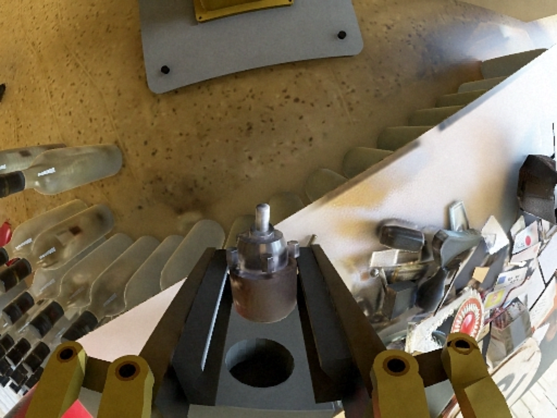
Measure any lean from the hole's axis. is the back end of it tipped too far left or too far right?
left
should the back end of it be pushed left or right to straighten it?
right
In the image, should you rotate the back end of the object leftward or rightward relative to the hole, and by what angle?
Rightward, 8°
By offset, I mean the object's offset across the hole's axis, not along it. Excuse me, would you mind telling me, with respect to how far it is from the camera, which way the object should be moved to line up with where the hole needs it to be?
Nearer the camera
